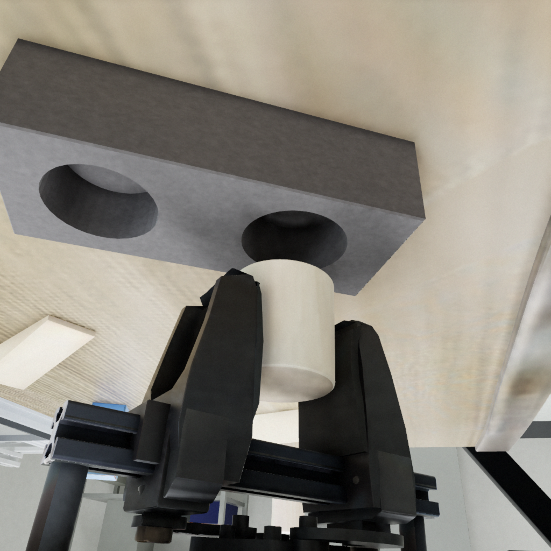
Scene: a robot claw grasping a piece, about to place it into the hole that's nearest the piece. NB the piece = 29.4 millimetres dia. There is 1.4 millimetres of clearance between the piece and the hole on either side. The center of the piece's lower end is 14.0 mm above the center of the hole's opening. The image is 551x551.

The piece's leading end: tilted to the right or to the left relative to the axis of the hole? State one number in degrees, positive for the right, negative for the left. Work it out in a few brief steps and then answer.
Leading end at (283, 286)
30 mm back along its center line: (278, 386)
If it were straight, that would be at (278, 387)
The difference has a component of 0.6 px to the left
At about 3.87 px/mm, that's 0.6 / 3.87 = 0.2 mm
Its back end leans asin(0.2 / 30) = 0° that way
Final answer: 0
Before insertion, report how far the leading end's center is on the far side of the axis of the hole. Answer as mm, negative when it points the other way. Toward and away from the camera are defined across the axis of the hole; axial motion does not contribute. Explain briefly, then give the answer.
Leading end at (283, 286), hole at (294, 244)
Gap along the axis ≈ 14.0 mm
Pushed straight in, it lands at (285, 246)
Its miss has a component of 2.8 px further from the camera
Scale that way ≈ 1.88 px/mm
Offset = 2.8 / 1.88 = 1.5 mm
Final answer: 1.5
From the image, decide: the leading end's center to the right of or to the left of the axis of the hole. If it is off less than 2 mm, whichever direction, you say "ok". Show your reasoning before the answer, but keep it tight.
Leading end at (283, 286), hole at (294, 244)
Gap along the axis ≈ 14.0 mm
Pushed straight in, it lands at (285, 246)
Its miss has a component of 8.9 px to the left
Scale that way ≈ 3.28 px/mm
Offset = 8.9 / 3.28 = 2.7 mm
Final answer: Left
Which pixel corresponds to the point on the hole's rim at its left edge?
(241, 242)
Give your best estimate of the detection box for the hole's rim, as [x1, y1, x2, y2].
[241, 210, 347, 271]
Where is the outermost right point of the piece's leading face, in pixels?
(333, 288)
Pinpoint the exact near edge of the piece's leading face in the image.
(283, 258)
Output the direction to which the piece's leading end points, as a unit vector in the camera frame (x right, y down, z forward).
[0.05, -0.85, 0.52]
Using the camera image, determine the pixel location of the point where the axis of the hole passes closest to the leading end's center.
(292, 284)
